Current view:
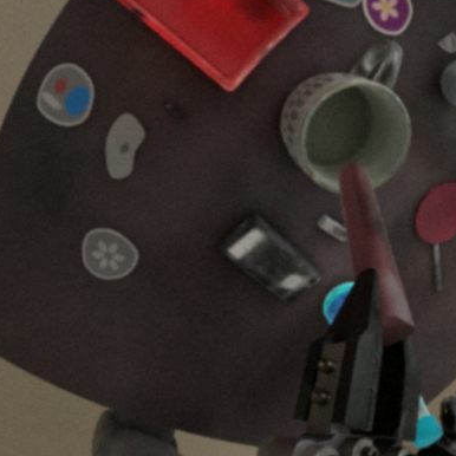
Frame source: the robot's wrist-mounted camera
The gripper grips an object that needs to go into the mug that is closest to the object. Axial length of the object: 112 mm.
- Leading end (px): (353, 175)
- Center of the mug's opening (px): (358, 140)
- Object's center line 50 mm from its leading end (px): (364, 225)
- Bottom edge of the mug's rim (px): (359, 190)
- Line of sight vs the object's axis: 30°
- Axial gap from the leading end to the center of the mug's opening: 65.3 mm
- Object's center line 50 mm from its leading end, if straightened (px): (390, 209)
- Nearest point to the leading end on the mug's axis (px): (397, 164)
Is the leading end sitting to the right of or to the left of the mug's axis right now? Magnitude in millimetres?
Left, 29.7 mm
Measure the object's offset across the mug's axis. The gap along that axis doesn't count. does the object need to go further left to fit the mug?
no
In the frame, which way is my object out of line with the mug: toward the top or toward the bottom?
bottom
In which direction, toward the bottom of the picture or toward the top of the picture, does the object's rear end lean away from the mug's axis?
Down
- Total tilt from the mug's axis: 17°
